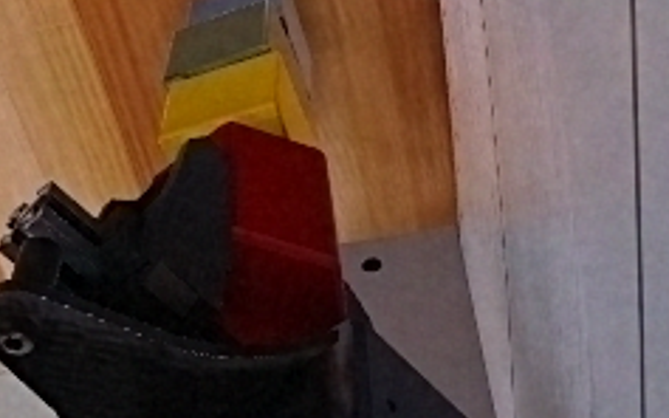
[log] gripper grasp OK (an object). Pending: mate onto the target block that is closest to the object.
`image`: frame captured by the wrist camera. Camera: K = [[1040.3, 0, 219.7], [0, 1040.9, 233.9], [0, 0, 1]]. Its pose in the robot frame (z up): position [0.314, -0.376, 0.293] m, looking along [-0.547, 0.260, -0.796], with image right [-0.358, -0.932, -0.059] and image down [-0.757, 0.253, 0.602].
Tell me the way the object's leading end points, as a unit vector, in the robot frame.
[-0.02, 0.06, -1.00]

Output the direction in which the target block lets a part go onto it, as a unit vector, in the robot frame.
[0.00, 0.00, -1.00]

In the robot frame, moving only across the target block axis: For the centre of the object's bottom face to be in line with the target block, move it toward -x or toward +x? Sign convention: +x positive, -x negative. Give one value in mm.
-3

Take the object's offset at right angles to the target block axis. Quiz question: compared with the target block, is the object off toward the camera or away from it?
Toward it

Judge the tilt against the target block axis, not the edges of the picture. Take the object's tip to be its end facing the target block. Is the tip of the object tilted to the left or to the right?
The tip is tilted to the left.

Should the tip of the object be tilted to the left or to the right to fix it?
The tip should be tilted to the right.
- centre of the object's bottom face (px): [245, 203]
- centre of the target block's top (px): [238, 174]
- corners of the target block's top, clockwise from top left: [156, 143], [278, 106], [317, 204], [201, 236]
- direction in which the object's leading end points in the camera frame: [0.01, -0.57, 0.82]
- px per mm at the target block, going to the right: 4.2
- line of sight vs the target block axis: 34 deg
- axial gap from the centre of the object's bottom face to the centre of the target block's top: 17 mm
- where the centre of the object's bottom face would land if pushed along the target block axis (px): [248, 159]
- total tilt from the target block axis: 3 deg
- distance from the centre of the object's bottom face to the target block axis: 5 mm
